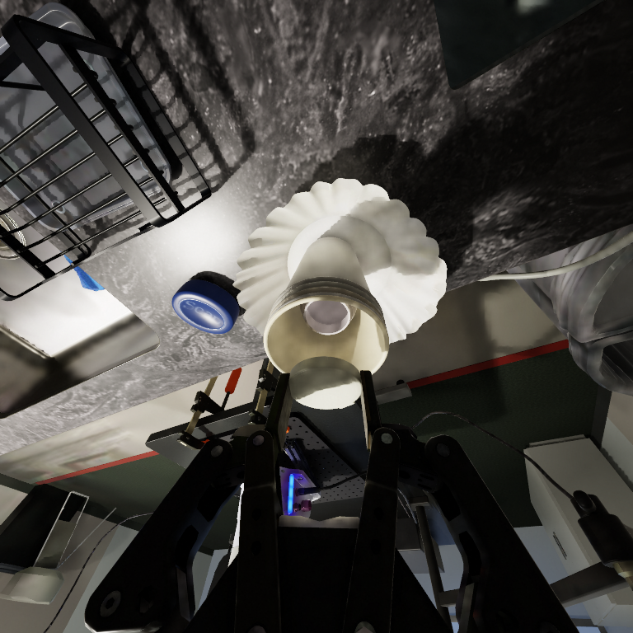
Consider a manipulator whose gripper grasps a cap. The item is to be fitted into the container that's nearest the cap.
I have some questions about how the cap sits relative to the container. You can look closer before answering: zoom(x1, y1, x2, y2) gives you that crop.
zoom(250, 270, 440, 460)
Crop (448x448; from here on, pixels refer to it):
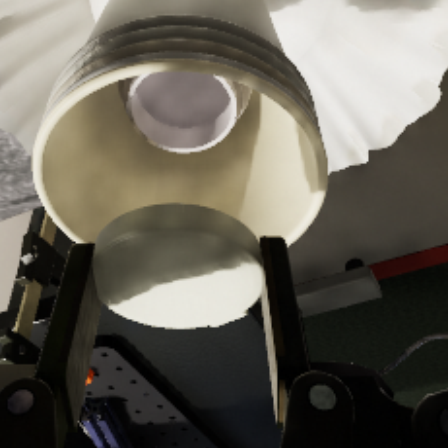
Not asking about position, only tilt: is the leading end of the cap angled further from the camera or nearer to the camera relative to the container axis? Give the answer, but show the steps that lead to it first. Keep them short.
Leading end at (177, 257)
10 mm back along its center line: (176, 292)
If it were straight, that would be at (176, 290)
The difference has a component of 1.5 px further from the camera
At about 2.52 px/mm, that's 1.5 / 2.52 = 0.6 mm
Its rear end leans asin(0.6 / 10) = 3° that way, so its leading end points nearer to the camera
Answer: Nearer
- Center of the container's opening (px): (177, 185)
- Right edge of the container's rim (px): (315, 190)
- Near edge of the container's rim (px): (181, 71)
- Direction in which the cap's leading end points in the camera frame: [0.04, -0.65, 0.75]
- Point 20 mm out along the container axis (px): (175, 239)
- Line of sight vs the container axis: 45 degrees
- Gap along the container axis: 26.3 mm
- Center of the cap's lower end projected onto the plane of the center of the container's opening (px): (179, 184)
